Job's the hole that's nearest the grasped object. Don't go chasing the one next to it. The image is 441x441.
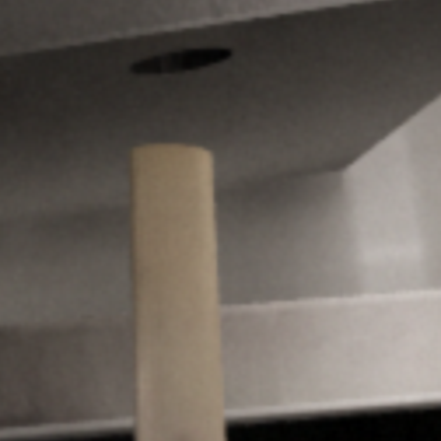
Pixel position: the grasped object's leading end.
[169, 153]
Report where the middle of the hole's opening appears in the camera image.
[180, 61]
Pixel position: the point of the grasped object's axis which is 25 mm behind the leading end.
[179, 407]
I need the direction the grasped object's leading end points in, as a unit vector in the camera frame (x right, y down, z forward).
[-0.01, -0.93, 0.36]
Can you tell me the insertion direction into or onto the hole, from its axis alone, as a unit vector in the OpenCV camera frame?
[-0.18, -0.96, 0.22]
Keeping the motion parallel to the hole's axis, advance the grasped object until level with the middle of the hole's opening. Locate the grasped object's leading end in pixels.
[154, 77]
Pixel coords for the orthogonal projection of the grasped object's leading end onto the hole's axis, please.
[196, 139]
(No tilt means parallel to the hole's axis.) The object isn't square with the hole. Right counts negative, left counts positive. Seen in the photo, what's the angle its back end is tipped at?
9°
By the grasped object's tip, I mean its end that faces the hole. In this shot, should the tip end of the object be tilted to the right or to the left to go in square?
It should be tilted to the left.
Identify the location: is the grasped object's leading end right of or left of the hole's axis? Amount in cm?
left, 0.28 cm
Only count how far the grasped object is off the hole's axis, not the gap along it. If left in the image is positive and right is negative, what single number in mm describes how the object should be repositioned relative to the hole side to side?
-2.8 mm
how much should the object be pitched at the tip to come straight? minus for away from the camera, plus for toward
+10°
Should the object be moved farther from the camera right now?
No
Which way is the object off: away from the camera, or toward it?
away
